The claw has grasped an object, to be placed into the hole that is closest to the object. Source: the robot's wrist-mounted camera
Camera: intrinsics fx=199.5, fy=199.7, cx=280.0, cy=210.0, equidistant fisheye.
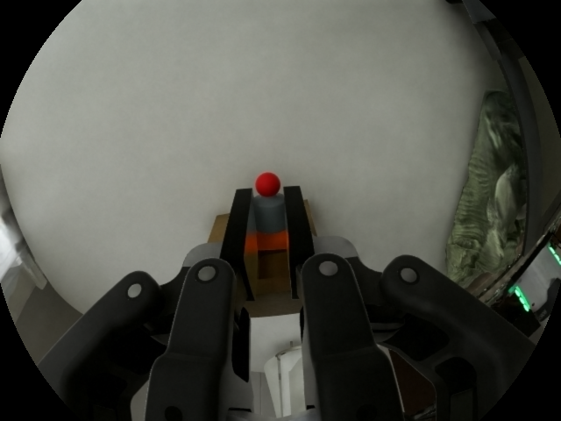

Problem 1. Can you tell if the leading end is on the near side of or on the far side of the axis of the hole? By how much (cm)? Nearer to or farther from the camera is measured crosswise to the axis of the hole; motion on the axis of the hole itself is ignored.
0.51 cm to the far side

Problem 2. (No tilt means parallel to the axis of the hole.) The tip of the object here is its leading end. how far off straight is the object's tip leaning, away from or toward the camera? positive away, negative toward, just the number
-5°

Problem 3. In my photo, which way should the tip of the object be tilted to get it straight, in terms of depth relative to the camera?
Away from the camera

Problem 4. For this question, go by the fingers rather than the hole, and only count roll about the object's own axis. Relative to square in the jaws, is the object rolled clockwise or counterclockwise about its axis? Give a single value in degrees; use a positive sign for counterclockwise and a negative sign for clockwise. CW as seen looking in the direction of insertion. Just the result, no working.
-1

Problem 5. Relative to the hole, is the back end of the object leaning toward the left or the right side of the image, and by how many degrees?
Toward the right side, 8 degrees

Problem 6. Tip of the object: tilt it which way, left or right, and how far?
8° to the right
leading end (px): (272, 239)
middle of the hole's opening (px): (275, 255)
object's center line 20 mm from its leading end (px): (268, 198)
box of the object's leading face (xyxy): [254, 227, 291, 252]
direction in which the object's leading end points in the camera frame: [0.06, 0.88, 0.47]
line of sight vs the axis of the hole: 44°
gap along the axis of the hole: 0.53 cm
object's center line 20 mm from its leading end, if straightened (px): (262, 202)
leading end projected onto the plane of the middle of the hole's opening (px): (275, 247)
